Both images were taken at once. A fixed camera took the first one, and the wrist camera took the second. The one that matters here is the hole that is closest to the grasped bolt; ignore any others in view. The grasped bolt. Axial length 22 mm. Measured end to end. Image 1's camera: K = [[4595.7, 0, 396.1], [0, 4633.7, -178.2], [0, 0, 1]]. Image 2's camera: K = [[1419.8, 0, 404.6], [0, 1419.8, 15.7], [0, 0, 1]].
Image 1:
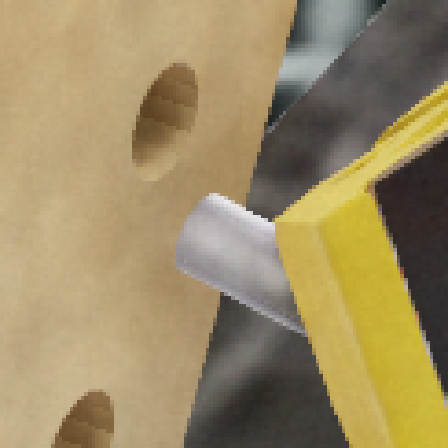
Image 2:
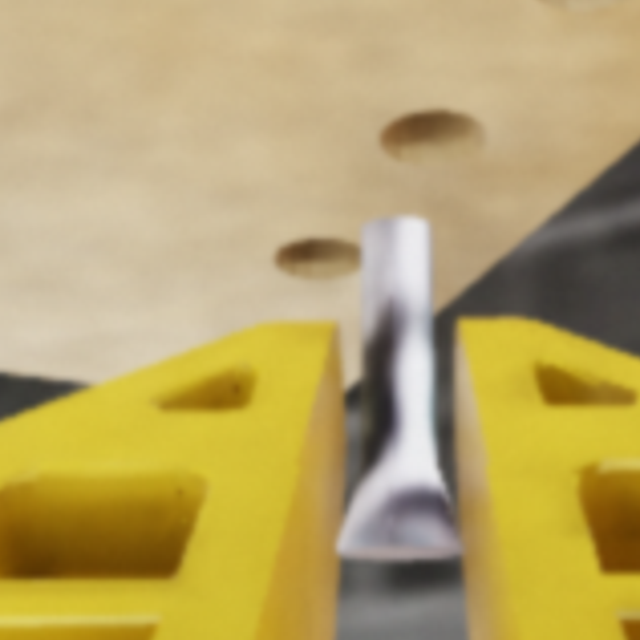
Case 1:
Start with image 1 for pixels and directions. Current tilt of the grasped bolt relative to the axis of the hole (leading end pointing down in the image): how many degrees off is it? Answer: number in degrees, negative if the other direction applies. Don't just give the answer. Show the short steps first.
Leading end at x=197, y=232
10 mm back along its center line: x=330, y=300
If it were straight, that would be at x=333, y=280
The difference has a component of 19.9 px down in the image
At about 16.36 px/mm, that's 19.9 / 16.36 = 1.2 mm
Its rear end leans asin(1.2 / 10) = 7° that way, so its leading end points up in the image
Final answer: -7
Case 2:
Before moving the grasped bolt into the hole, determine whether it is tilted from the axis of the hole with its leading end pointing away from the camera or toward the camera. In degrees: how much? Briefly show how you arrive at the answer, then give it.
If it were straight, the grasped bolt would be seen about 63° from end-on
It's seen about 68° from end-on
Its rear end leans 68 - 63 = 5° away from the camera, so its leading end points toward the camera
Final answer: Toward, 5°
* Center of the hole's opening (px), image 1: x=165, y=121
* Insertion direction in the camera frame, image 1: [-0.86, -0.26, 0.44]
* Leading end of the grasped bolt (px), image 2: x=396, y=228
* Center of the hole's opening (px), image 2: x=433, y=138
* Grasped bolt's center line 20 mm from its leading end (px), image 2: x=398, y=520
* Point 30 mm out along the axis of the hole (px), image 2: x=452, y=584
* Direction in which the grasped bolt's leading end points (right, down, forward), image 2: [-0.01, -0.89, 0.45]
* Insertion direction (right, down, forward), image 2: [-0.03, -0.82, 0.57]
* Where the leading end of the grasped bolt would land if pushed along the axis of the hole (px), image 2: x=394, y=174
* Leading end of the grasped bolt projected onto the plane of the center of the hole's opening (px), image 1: x=139, y=211
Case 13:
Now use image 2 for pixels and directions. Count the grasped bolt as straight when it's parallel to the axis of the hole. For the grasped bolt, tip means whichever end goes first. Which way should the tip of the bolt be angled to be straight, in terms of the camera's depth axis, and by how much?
Away from the camera, 8°
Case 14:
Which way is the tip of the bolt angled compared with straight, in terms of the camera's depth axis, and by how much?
Toward the camera, 8°
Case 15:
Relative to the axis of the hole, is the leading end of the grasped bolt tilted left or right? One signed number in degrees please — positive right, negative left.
1
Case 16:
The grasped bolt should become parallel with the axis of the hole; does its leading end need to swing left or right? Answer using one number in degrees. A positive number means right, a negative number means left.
-1
